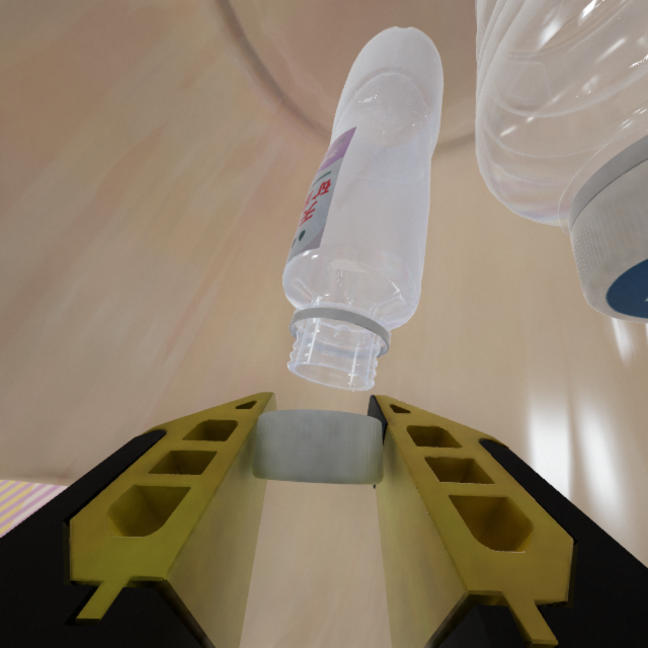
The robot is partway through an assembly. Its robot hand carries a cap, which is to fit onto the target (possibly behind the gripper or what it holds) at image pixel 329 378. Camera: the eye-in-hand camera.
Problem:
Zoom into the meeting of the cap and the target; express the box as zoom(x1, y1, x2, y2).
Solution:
zoom(190, 270, 420, 500)
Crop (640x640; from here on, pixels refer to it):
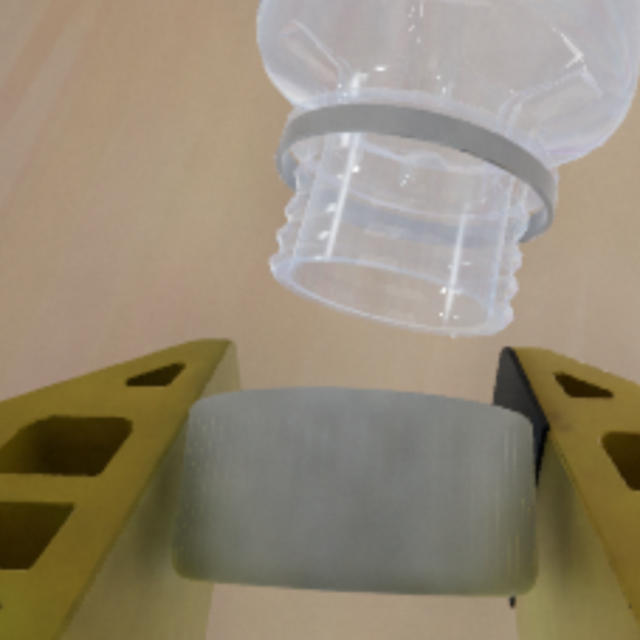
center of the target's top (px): [387, 301]
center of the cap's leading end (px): [361, 421]
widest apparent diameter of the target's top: 251 px
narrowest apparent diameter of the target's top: 57 px
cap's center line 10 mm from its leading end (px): [355, 529]
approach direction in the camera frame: [0.22, -0.89, 0.41]
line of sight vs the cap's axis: 81°
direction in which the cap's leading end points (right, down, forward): [0.04, -0.87, 0.48]
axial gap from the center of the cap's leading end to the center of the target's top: 14 mm
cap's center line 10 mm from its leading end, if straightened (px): [337, 526]
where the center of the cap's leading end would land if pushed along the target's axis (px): [389, 294]
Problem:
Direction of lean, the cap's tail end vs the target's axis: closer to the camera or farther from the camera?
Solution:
closer
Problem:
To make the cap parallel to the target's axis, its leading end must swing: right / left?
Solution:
right
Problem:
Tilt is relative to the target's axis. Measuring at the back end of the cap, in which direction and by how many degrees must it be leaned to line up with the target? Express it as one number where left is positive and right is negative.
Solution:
+10°
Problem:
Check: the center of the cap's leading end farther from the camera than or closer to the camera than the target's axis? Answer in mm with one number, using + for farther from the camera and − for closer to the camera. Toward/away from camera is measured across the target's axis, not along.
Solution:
-4
